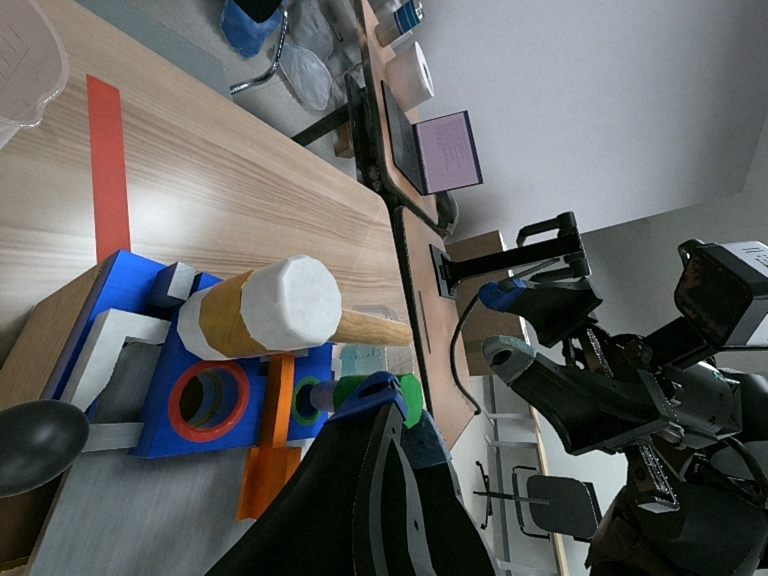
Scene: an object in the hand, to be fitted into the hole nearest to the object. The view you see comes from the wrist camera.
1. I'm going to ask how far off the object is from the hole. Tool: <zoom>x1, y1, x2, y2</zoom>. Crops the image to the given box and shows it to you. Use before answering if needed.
<zoom>250, 330, 350, 430</zoom>
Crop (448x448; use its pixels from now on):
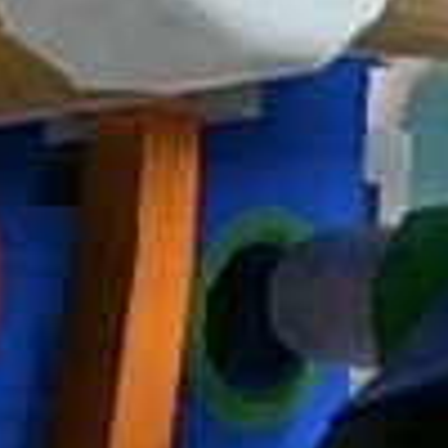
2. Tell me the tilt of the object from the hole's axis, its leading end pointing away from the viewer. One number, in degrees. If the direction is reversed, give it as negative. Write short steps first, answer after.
If it were straight, the object would be seen about 47° from end-on
It's seen about 40° from end-on
Its rear end leans 47 - 40 = 7° toward the viewer, so its leading end points away from the viewer
So: +7
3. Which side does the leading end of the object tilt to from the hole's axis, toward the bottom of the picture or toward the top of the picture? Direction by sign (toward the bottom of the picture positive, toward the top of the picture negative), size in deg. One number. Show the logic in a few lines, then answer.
Leading end at [312, 292]
20 mm back along its center line: [418, 298]
If it were straight, that would be at [433, 287]
The difference has a component of 9.8 px toward the bottom of the picture
At about 8.73 px/mm, that's 9.8 / 8.73 = 1.1 mm
Its rear end leans asin(1.1 / 20) = 3° that way, so its leading end points toward the top of the picture
So: -3
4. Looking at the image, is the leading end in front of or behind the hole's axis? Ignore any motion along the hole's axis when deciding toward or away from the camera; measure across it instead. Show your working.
Leading end at [312, 292], hole at [264, 314]
Gap along the axis ≈ 5.5 mm
Pushed straight in, it lands at [281, 294]
Its miss has a component of 15.9 px away from the viewer
Scale that way ≈ 5.45 px/mm
Offset = 15.9 / 5.45 = 2.9 mm
So: Behind
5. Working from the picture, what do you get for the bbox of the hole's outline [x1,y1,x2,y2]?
[206, 235, 316, 397]
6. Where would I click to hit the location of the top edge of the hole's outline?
[269, 234]
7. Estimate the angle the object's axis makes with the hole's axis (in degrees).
8
